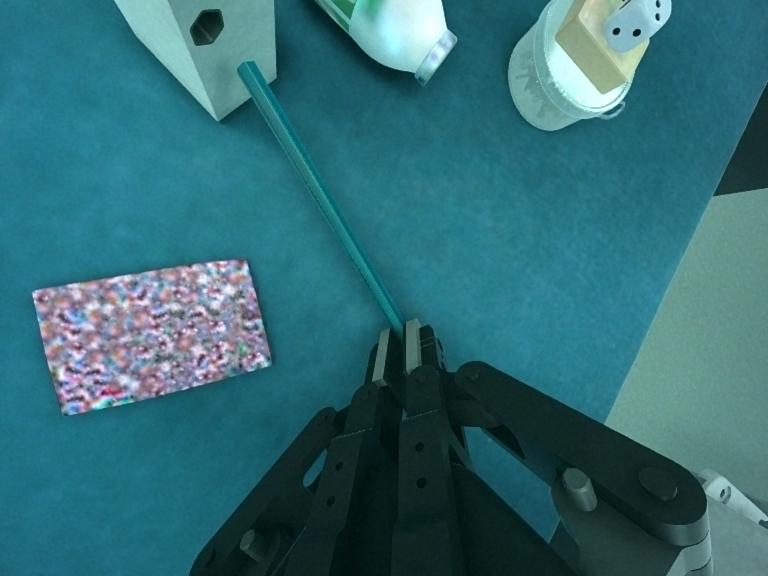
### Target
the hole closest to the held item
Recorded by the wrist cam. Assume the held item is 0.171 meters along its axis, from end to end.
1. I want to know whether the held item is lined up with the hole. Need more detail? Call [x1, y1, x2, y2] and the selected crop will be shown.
[170, 0, 380, 210]
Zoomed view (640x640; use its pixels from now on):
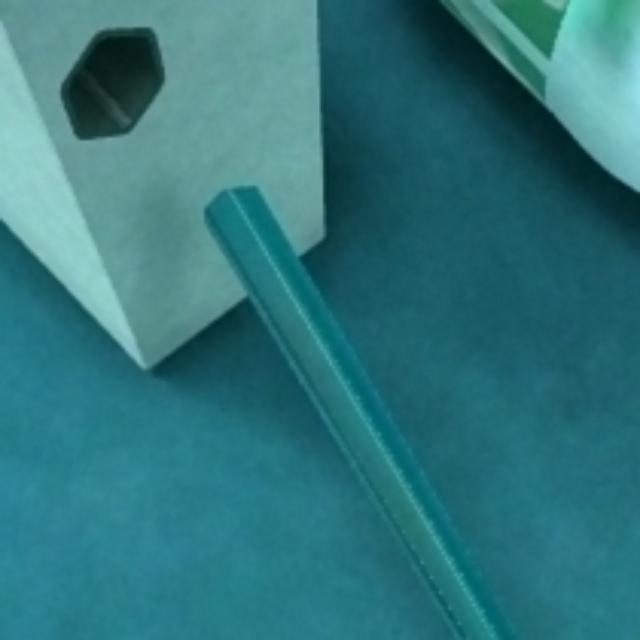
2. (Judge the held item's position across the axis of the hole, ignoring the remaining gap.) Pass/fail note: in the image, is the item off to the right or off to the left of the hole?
Off to the right
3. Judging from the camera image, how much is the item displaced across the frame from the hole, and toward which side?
1 mm toward the right
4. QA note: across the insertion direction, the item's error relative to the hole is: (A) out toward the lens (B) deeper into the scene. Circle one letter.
B
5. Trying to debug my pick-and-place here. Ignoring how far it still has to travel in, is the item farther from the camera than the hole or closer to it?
Farther
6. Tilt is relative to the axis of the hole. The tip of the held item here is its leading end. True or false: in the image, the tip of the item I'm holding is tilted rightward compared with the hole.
True
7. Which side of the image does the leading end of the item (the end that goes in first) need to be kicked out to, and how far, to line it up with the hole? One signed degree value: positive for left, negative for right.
13°
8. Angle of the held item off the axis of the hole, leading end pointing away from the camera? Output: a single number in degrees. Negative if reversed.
-6
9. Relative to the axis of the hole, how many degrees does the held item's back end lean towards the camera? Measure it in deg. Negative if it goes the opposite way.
-6
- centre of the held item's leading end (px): (228, 200)
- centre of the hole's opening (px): (114, 85)
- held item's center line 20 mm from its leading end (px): (335, 382)
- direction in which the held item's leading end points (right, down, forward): [-0.46, -0.80, -0.38]
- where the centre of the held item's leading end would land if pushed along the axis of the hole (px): (156, 118)
